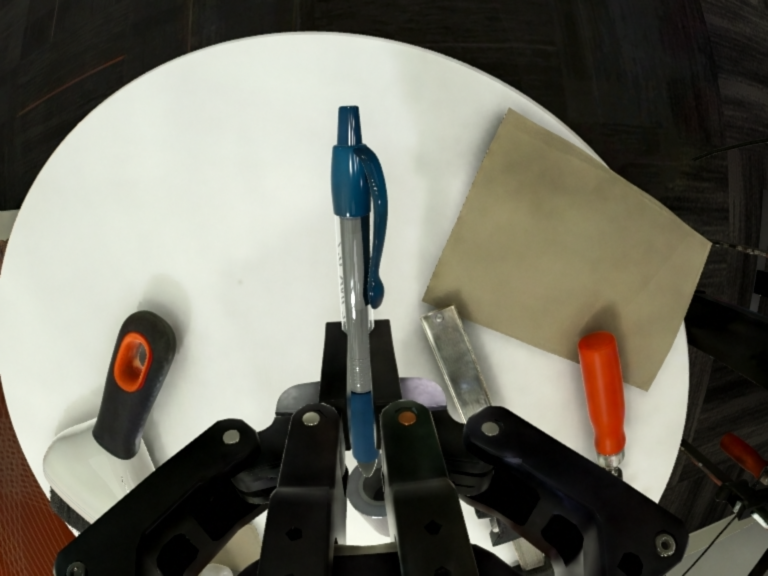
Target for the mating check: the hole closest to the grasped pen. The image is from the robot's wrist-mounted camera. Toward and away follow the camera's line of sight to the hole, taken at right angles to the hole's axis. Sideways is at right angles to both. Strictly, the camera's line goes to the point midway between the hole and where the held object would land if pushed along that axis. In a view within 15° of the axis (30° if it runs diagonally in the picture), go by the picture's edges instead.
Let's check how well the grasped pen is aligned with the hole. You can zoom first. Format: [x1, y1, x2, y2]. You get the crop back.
[320, 410, 440, 530]
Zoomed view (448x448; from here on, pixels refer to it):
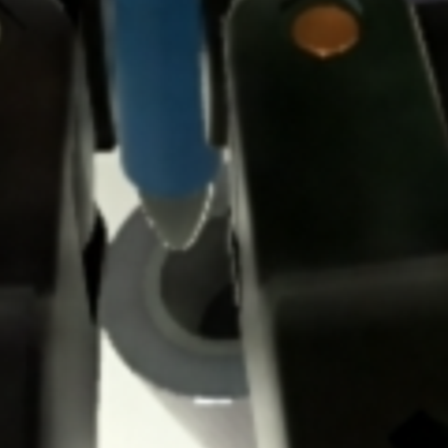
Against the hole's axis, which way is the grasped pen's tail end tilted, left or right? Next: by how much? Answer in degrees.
Right, 15.7 degrees
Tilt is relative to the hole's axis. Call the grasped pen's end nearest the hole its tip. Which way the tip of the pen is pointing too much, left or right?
It points too much to the left.
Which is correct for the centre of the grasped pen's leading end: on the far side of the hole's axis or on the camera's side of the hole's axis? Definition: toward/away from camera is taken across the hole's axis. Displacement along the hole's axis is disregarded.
Far side
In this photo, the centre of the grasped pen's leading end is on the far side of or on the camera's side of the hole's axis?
Far side
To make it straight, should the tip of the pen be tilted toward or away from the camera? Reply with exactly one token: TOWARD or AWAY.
AWAY
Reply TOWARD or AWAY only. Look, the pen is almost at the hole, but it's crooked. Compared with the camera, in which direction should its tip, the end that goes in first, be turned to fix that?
AWAY
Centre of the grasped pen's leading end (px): (177, 236)
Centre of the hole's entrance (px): (228, 276)
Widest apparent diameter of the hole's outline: 144 px
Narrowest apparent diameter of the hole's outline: 123 px
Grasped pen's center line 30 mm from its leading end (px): (167, 74)
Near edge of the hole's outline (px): (263, 329)
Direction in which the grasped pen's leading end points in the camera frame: [0.01, 0.89, 0.46]
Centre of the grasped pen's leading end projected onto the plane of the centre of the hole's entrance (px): (195, 264)
